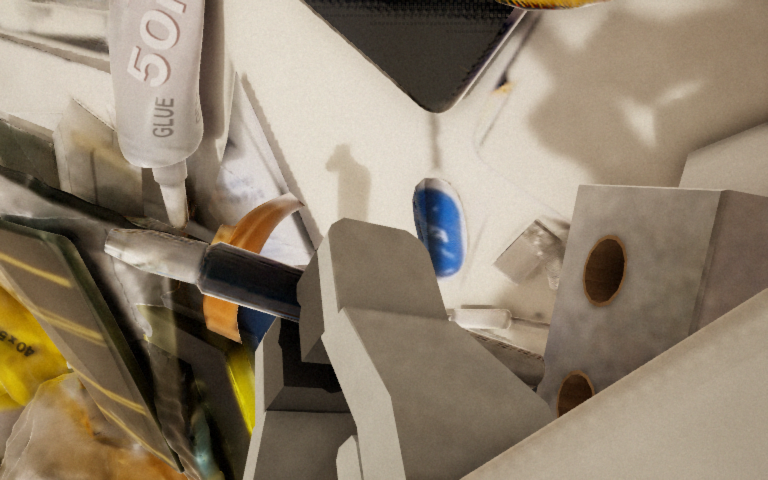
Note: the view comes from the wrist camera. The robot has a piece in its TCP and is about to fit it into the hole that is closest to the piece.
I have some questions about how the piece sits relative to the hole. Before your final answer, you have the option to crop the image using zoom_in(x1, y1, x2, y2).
zoom_in(470, 290, 660, 480)
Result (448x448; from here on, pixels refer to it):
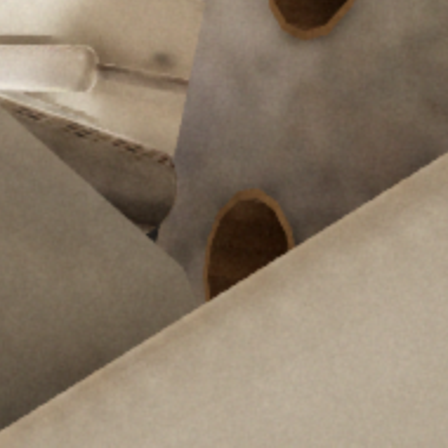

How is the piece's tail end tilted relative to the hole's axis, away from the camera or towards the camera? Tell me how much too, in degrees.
towards, 11°

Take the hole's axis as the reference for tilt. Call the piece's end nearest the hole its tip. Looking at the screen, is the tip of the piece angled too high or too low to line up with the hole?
Too low

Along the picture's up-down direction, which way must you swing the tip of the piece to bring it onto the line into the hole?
Upward

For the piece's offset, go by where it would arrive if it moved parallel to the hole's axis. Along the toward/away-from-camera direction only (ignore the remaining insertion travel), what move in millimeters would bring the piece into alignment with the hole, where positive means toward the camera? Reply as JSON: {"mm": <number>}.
{"mm": 4.1}

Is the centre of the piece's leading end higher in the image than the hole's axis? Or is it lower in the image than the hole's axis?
higher

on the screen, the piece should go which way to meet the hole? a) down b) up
a

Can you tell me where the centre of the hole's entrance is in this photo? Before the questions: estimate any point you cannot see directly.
[247, 272]

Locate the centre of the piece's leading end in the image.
[156, 193]

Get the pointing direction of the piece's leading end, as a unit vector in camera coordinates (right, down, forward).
[0.90, 0.33, 0.30]

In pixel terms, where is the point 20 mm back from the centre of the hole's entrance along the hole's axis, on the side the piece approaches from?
[19, 247]

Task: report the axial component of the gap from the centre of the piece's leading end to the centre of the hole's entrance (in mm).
6.2 mm

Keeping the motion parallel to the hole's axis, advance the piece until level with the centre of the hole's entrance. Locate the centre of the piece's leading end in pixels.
[223, 201]

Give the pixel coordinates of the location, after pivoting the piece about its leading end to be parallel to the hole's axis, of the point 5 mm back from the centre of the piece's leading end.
[102, 187]
